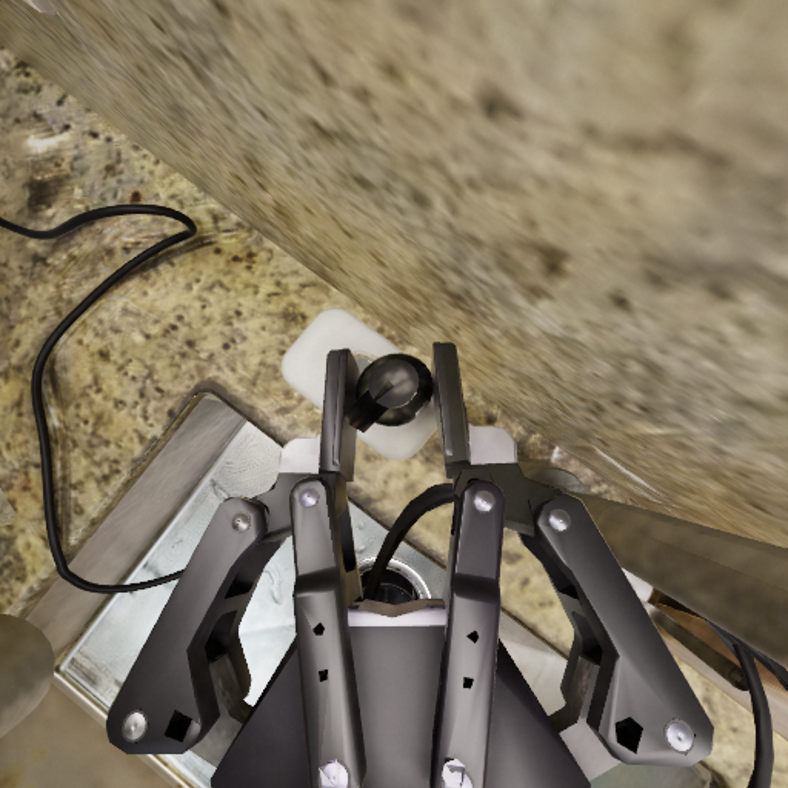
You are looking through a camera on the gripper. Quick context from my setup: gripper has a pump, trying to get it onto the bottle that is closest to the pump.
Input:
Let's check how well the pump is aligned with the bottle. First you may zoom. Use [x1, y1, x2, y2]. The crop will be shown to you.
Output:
[280, 270, 500, 490]
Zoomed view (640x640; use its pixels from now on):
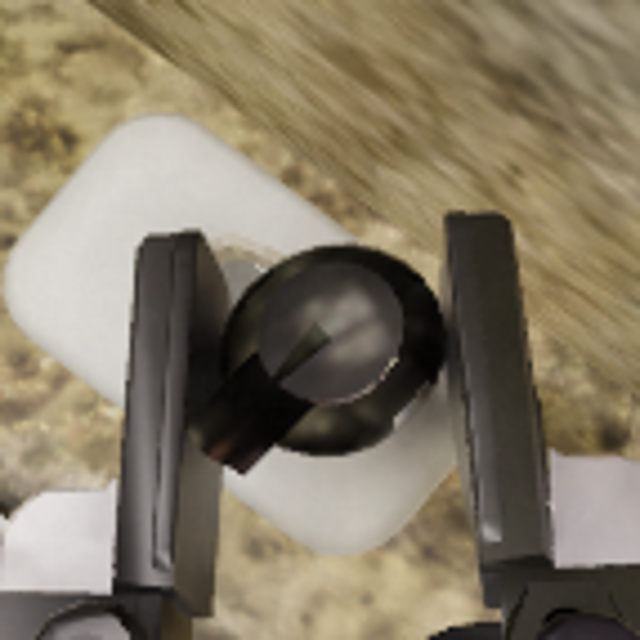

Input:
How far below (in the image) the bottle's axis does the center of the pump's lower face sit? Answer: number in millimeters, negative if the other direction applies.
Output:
6.5

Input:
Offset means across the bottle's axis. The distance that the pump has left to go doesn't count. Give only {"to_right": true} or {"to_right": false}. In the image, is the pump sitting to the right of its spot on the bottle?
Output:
{"to_right": true}

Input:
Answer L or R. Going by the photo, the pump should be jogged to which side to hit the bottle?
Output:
L

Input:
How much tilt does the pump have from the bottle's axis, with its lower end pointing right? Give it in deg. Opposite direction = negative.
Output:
0

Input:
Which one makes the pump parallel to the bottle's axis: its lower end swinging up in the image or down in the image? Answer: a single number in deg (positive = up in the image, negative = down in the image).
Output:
-1

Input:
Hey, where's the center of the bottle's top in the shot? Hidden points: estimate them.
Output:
(229, 310)

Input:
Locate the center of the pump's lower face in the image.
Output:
(335, 359)

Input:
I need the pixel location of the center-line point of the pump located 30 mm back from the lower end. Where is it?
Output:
(329, 329)

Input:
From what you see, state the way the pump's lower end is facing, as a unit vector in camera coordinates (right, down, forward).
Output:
[0.02, 0.09, 1.00]

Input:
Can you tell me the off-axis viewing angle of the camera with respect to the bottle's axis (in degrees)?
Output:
11 degrees

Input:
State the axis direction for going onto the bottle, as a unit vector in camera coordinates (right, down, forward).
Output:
[0.02, 0.11, 0.99]

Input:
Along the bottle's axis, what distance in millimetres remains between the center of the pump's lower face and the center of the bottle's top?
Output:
Unclear when looking along the axis: probably 0 to 5 mm. A side view would help.

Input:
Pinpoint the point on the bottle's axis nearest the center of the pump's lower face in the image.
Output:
(227, 306)
